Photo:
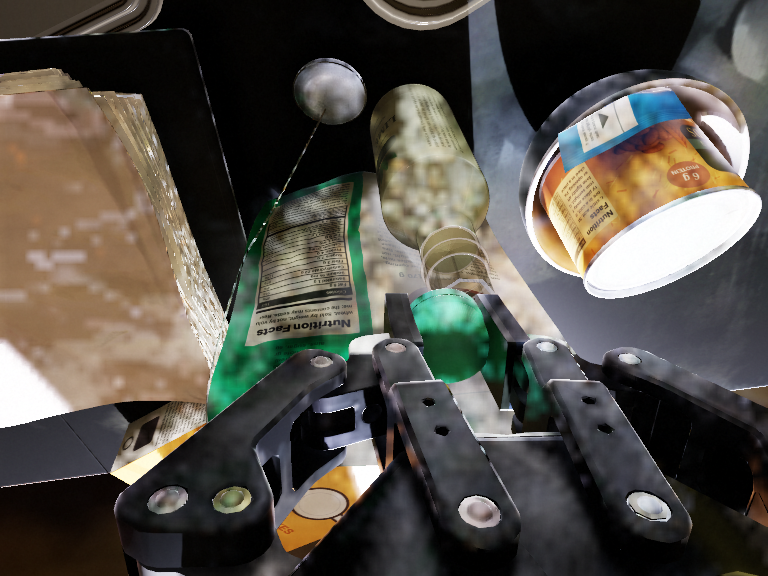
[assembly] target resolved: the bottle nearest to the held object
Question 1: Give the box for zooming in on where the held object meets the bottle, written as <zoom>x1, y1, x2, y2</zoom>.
<zoom>380, 210, 580, 410</zoom>
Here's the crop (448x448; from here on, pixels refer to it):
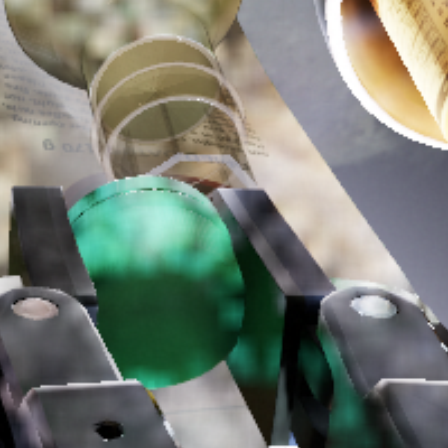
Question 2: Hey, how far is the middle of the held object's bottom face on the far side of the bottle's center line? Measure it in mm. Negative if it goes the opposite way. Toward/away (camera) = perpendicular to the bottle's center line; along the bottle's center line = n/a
-3
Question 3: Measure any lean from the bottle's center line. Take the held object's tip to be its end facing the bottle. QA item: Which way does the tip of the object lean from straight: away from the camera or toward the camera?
The tip leans 5° away from the camera.
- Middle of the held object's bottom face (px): (138, 245)
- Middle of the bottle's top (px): (190, 204)
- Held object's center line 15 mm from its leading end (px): (155, 312)
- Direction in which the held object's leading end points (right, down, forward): [-0.06, -0.56, 0.83]
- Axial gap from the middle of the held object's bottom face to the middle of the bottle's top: 10 mm
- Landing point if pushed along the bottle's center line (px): (127, 203)
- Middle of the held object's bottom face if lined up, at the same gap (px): (203, 246)
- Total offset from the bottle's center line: 10 mm
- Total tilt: 5°
